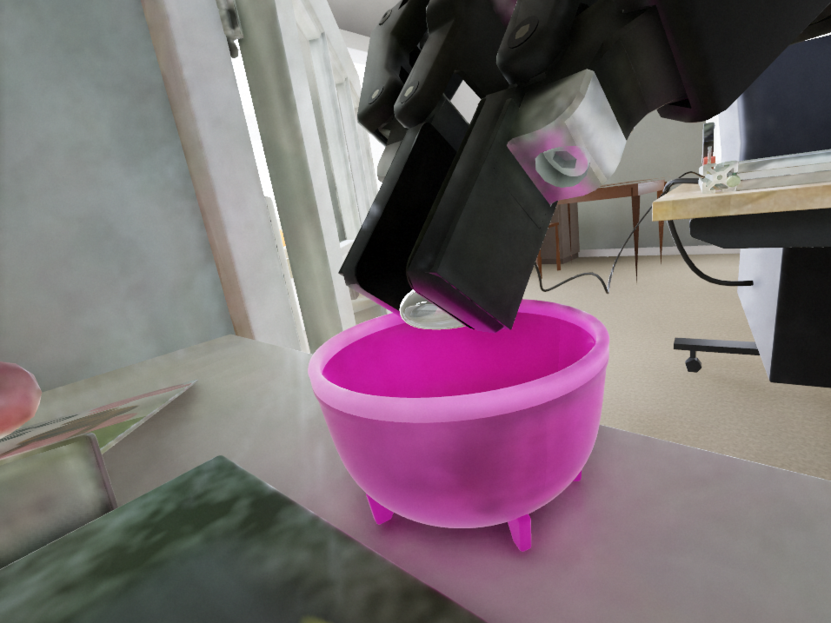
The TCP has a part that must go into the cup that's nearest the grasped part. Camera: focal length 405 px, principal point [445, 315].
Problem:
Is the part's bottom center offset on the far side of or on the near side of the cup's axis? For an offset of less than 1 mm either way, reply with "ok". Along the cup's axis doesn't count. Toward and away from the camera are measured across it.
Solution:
ok
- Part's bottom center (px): [449, 320]
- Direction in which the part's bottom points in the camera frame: [0.11, 0.97, 0.22]
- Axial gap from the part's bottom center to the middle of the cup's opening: 3.3 mm
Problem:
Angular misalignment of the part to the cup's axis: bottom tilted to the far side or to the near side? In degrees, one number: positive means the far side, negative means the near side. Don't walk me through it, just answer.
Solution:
-2
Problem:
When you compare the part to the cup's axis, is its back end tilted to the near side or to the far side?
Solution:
Far side
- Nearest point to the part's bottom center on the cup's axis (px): [453, 319]
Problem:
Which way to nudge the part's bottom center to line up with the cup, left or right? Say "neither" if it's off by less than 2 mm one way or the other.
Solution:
neither
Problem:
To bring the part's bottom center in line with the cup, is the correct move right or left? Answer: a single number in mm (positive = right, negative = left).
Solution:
+0.7
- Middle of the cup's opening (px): [455, 335]
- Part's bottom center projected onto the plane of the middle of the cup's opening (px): [451, 335]
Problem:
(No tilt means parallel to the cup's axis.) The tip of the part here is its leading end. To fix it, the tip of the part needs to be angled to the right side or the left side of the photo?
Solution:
It needs to be angled to the right side.
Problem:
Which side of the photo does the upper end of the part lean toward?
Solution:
The right.
